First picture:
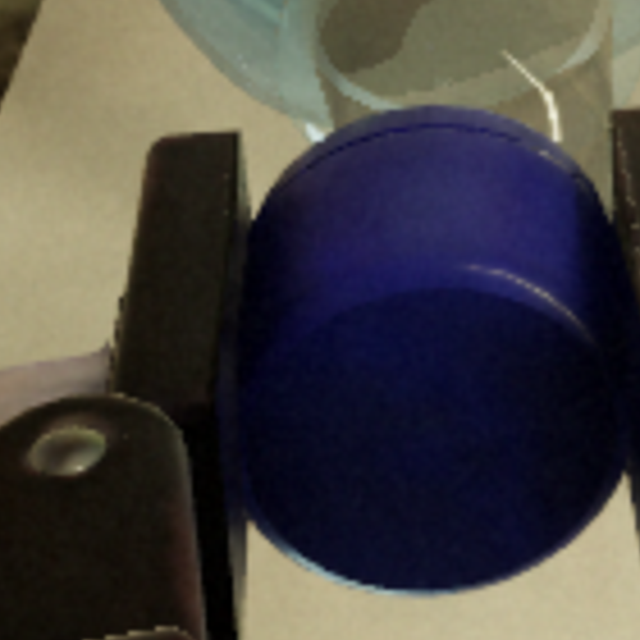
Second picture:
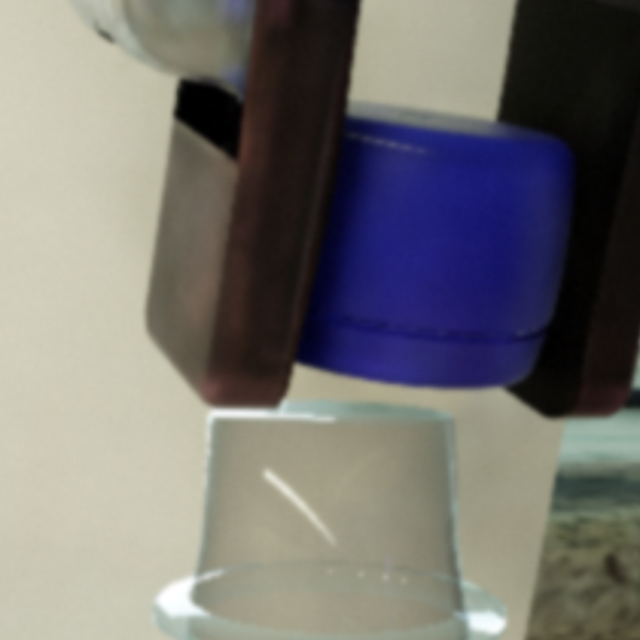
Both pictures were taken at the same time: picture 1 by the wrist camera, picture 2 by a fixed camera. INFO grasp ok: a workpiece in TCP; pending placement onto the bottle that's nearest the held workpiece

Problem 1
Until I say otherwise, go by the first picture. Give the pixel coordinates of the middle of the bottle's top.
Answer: (485, 195)

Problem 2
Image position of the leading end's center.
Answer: (430, 256)

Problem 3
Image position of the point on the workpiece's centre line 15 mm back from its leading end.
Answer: (432, 380)

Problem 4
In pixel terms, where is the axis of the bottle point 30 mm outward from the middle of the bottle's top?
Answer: (527, 500)

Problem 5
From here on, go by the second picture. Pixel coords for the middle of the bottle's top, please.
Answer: (332, 414)

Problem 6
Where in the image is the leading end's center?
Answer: (381, 348)

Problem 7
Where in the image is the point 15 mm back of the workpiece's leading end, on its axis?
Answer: (407, 190)

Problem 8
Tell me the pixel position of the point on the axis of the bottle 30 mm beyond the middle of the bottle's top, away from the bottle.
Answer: (339, 88)

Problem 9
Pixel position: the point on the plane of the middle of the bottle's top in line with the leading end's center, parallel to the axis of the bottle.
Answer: (380, 412)

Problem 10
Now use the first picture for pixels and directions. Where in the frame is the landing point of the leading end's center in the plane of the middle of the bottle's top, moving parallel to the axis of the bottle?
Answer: (424, 201)

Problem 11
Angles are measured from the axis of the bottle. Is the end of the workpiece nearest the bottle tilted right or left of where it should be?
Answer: right

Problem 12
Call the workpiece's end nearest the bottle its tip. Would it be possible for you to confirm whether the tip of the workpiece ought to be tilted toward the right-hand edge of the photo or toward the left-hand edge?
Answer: It ought to be tilted toward the left-hand edge.

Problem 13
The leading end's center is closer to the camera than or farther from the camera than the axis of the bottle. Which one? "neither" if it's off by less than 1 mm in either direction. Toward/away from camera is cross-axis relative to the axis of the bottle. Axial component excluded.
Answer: neither

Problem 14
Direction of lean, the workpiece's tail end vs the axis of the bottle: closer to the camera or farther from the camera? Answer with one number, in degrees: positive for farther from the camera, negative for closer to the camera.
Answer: -10

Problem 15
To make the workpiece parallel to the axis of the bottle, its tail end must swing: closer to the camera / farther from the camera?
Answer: farther
